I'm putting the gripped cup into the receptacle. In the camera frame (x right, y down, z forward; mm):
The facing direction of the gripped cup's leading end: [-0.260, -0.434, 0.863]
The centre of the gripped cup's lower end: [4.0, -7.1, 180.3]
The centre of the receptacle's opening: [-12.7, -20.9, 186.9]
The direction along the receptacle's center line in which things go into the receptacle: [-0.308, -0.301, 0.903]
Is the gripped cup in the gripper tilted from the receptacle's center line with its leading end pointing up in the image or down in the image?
Up
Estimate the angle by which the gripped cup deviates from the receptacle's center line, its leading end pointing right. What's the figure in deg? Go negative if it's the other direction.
3
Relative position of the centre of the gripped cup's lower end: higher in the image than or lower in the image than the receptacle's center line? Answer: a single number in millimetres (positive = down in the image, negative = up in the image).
11.0
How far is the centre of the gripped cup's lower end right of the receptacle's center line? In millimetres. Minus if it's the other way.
12.6
